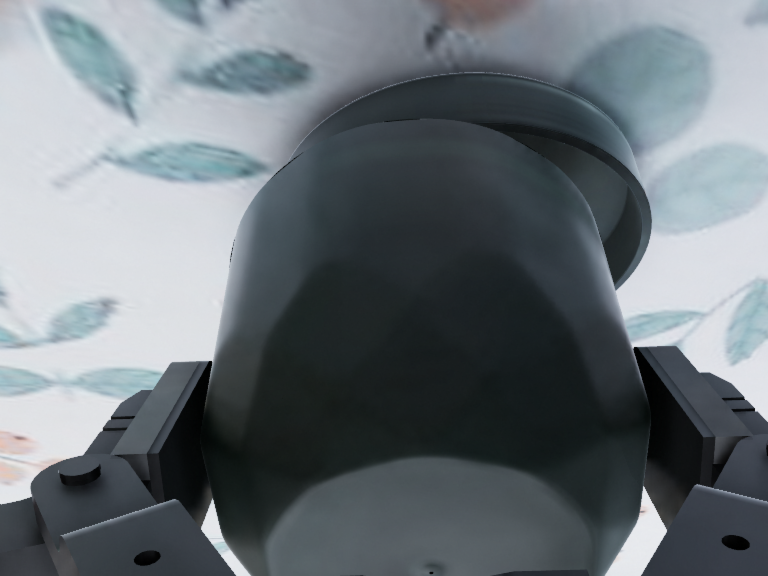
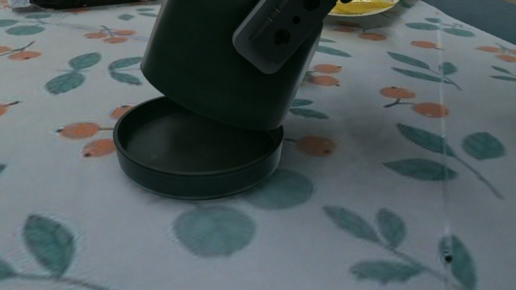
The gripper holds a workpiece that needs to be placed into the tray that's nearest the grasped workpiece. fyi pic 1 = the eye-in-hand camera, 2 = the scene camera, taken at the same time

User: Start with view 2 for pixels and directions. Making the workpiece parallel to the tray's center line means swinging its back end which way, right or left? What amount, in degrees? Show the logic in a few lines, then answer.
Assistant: Leading end at (215, 89)
30 mm back along its center line: (237, 34)
If it were straight, that would be at (215, 30)
The difference has a component of 22.6 px right
At about 2.11 px/mm, that's 22.6 / 2.11 = 10.7 mm
Its back end leans asin(10.7 / 30) = 21° that way, so its leading end points left
So: left, 21°

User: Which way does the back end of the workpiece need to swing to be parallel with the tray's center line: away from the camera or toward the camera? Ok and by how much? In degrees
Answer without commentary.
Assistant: toward, 3°

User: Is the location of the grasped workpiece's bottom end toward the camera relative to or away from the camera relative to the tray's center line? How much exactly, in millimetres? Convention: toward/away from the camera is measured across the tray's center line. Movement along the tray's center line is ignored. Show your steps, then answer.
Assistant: View 2: leading end at (215, 89), tray at (200, 125)
View 1: leading end at (416, 291), tray at (460, 256)
Let g be the gap along the axis, d the offset away from view 2's camera, and s the offset to the right in view 2
s ≈ 8.0 mm
In view 2 it looks 18.5 mm out along the axis: 0.87 g + 0.49 d - 0.01 s = 18.5
In view 1 it looks -9.6 mm across the axis (right is positive): -0.98 d + 0.19 s = -9.6
Solving: g = 15.0 mm, d = 11.3 mm
So: away, 11.3 mm

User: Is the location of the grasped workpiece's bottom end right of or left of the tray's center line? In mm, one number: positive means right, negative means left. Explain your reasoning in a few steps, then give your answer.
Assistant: Leading end at (215, 89), tray at (200, 125)
Gap along the axis ≈ 14.9 mm
Pushed straight in, it lands at (215, 115)
Its miss has a component of 15.6 px right
Scale that way ≈ 1.95 px/mm
Offset = 15.6 / 1.95 = 8.0 mm
So: 8.0
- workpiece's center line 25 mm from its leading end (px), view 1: (420, 371)
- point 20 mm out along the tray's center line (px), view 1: (467, 333)
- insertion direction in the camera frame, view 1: [-0.03, -0.83, 0.55]
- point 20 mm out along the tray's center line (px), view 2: (199, 89)
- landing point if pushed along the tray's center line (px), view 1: (413, 234)

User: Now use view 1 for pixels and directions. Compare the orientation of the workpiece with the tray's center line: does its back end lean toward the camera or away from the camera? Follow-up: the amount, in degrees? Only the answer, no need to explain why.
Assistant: toward, 21°

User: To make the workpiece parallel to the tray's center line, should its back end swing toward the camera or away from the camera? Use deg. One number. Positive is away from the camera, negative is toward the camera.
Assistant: 21

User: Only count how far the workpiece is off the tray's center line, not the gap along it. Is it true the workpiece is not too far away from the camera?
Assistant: Yes

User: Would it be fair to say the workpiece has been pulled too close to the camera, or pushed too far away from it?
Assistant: pulled
